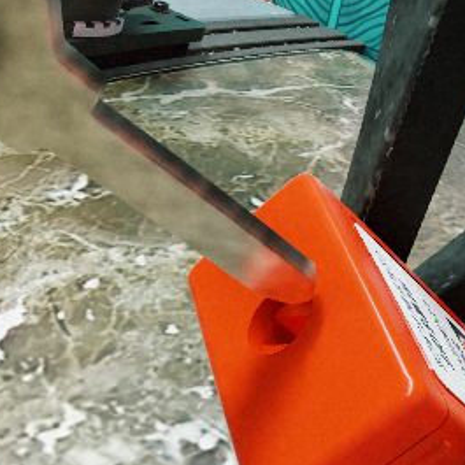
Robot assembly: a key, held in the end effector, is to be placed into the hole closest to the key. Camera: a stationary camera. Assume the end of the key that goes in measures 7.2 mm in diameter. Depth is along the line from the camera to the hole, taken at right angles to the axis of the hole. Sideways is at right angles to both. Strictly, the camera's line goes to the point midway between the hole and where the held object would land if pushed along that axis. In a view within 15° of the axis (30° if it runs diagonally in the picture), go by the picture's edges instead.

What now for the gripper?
Swing the key's rear end 4.1° nearer to the camera, pivoting on its leading end. Shift the key 3.5 mm toward the bottom of the picture and 2.2 mm further from the camera. Then guide it straight in.
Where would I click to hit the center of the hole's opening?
[278, 318]
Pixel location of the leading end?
[305, 294]
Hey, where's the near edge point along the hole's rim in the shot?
[298, 335]
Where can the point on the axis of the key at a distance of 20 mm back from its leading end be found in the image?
[151, 179]
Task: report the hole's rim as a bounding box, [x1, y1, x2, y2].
[247, 283, 311, 355]
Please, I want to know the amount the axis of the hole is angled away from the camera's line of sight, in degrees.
52.9
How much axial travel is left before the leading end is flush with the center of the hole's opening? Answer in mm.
1.0 mm
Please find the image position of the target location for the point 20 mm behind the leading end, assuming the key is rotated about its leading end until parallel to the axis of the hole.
[157, 180]
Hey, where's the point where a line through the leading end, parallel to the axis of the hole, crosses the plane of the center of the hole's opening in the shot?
[311, 299]
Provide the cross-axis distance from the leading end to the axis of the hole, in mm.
4.1
